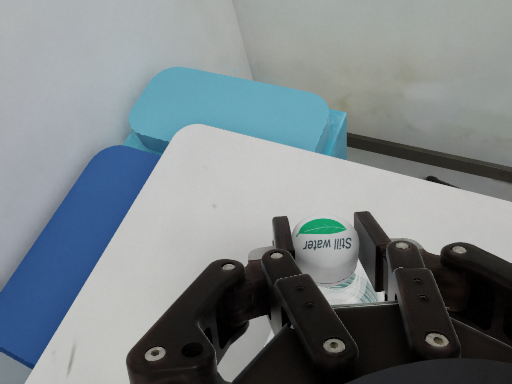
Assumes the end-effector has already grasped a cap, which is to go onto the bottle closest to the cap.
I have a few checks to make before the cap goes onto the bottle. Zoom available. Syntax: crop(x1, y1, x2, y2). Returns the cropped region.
crop(250, 190, 390, 330)
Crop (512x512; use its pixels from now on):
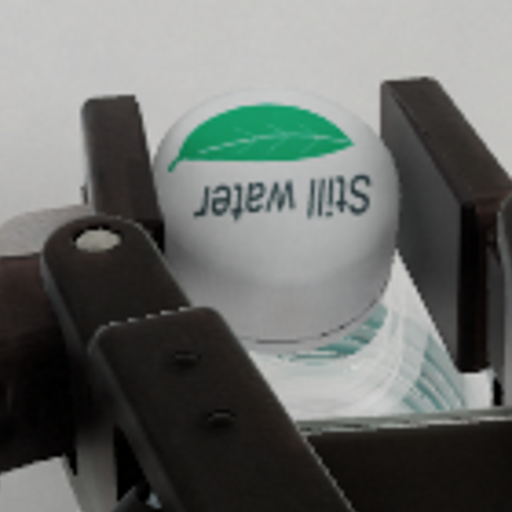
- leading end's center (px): (267, 248)
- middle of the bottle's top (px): (311, 286)
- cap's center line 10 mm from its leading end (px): (271, 204)
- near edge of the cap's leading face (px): (280, 356)
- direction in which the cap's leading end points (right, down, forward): [0.06, 0.68, 0.73]
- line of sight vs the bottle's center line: 19°
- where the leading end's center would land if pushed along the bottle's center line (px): (270, 273)
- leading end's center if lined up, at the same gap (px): (309, 261)
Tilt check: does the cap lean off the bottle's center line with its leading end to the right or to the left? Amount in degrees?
7° left
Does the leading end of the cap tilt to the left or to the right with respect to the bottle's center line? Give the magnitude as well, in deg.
7° left
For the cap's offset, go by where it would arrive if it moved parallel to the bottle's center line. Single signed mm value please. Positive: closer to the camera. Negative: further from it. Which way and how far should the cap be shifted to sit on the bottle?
2.2
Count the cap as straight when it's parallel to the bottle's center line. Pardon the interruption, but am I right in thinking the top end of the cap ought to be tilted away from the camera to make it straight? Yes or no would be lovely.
No
